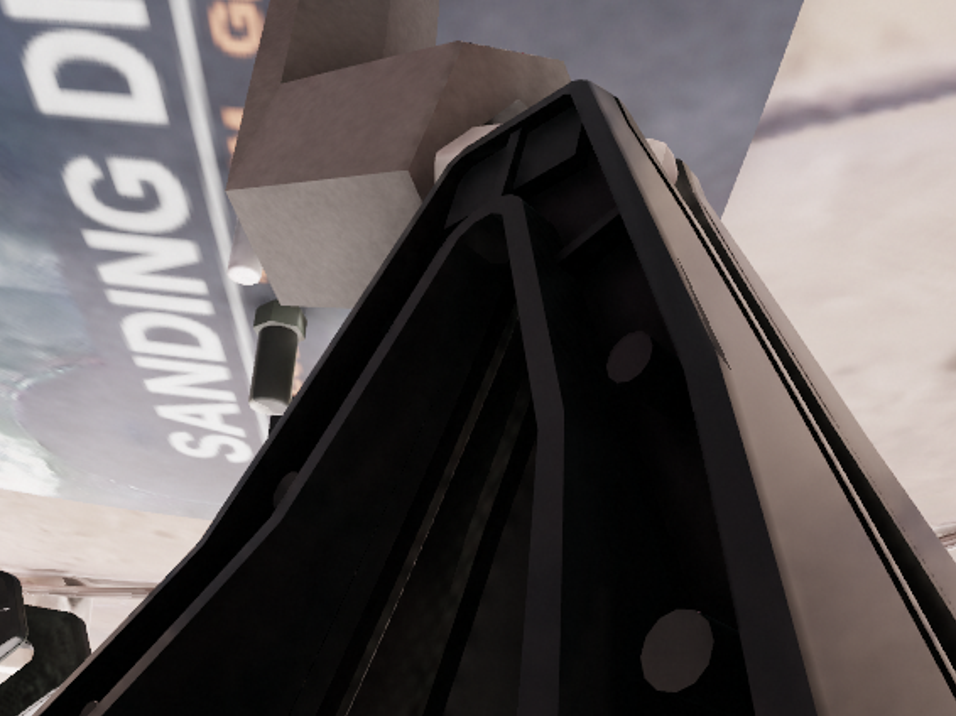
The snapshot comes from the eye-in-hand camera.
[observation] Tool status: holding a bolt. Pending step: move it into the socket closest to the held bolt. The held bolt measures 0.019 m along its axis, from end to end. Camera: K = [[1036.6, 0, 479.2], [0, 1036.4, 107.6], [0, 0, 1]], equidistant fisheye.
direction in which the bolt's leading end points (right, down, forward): [-0.70, 0.10, 0.71]
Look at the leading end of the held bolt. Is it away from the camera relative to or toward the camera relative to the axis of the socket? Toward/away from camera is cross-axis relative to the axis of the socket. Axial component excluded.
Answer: toward
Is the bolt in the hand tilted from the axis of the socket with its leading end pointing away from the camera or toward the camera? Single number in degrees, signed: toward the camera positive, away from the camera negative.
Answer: -0.8
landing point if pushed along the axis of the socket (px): [466, 187]
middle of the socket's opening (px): [519, 177]
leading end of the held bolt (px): [468, 187]
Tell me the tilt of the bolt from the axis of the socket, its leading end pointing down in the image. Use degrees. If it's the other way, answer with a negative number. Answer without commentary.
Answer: -1.3
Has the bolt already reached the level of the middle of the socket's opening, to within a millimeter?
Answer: yes
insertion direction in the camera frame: [-0.71, 0.12, 0.70]
